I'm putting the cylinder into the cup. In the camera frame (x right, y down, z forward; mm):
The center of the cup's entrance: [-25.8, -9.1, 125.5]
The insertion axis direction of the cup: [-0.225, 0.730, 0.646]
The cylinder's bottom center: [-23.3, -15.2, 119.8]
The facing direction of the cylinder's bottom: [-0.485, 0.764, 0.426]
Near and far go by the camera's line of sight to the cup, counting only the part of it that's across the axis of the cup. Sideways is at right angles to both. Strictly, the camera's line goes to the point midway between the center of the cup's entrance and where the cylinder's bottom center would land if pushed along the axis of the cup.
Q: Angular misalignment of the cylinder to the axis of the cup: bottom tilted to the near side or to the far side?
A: near side
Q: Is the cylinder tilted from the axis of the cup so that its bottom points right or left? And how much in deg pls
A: left, 17 degrees
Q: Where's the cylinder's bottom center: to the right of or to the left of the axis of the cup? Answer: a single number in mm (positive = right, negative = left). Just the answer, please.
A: 0.6
